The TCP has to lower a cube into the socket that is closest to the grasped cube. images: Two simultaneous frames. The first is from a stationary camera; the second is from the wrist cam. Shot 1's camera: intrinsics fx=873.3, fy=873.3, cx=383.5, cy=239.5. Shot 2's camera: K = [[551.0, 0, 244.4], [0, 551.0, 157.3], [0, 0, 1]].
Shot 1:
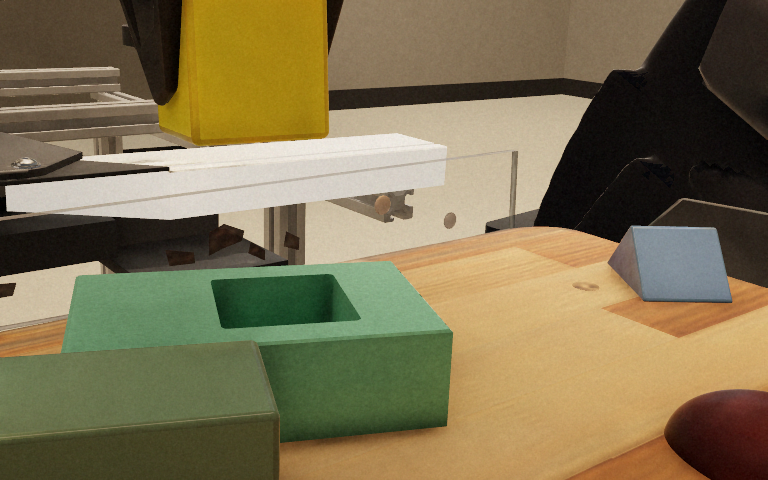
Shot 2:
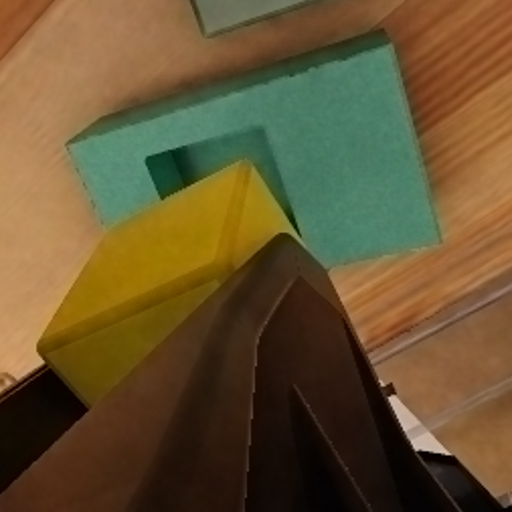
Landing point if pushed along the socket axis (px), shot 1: (243, 309)
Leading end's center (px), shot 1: (241, 135)
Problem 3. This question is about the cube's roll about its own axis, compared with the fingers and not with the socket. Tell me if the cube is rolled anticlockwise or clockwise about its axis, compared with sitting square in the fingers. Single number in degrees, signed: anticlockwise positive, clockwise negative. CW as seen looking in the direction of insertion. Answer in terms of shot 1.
-3
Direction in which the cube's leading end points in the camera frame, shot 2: [0.10, -0.41, 0.90]
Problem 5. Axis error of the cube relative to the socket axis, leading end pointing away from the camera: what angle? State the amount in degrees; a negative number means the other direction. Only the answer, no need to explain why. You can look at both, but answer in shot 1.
-4
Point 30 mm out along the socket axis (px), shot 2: (194, 267)
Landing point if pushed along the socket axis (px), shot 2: (254, 171)
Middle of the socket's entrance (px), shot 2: (223, 200)
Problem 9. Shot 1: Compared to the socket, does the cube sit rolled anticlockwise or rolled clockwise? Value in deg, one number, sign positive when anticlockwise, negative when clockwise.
+12
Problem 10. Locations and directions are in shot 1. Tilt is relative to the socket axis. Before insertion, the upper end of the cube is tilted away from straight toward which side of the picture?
Left
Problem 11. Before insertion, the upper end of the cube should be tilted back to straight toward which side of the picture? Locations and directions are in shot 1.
Right
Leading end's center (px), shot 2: (222, 260)
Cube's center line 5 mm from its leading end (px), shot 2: (218, 277)
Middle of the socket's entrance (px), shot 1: (282, 298)
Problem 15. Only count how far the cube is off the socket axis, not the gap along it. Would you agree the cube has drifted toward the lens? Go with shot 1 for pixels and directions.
Yes
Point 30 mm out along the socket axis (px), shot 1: (282, 173)
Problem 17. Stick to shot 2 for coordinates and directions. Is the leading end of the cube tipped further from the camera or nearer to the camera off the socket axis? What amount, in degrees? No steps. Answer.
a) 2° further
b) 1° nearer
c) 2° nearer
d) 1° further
c
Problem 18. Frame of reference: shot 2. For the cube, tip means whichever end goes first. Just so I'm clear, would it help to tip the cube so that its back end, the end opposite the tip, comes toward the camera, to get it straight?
Yes
